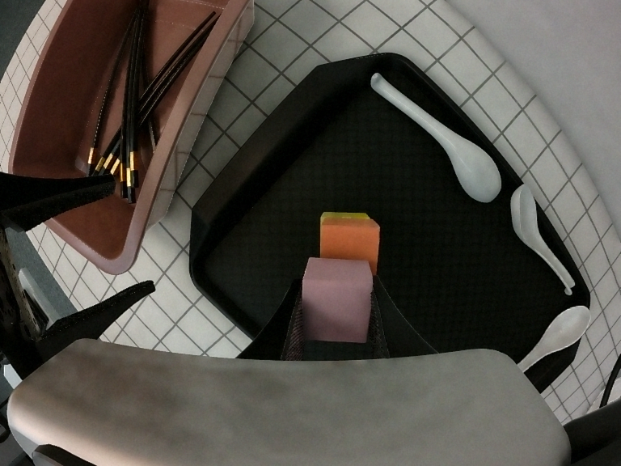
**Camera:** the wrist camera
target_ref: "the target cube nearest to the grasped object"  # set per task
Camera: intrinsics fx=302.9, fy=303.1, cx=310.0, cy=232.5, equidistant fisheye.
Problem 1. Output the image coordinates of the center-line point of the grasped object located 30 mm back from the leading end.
(336, 309)
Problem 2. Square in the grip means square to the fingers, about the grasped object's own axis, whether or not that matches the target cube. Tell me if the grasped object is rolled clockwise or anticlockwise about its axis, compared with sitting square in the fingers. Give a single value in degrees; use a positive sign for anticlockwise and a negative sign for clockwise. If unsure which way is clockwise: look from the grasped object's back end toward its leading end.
-6
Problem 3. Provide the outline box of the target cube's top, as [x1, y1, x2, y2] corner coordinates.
[319, 224, 380, 283]
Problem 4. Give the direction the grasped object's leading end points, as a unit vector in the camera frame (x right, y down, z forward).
[0.09, -0.23, 0.97]
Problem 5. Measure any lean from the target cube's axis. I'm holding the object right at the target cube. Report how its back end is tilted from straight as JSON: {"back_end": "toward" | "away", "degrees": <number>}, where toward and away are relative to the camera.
{"back_end": "away", "degrees": 4}
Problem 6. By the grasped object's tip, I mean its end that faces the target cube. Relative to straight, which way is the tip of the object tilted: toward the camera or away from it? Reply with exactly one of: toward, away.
toward
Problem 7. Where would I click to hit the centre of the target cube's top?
(349, 254)
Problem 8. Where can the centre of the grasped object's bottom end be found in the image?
(336, 285)
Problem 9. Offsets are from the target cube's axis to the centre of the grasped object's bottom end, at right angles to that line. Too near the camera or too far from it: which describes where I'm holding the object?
Too far from it.
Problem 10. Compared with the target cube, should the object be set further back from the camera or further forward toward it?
Further forward
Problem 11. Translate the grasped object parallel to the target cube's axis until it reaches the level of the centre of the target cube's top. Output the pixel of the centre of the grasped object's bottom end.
(336, 283)
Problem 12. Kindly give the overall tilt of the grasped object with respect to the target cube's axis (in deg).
4°
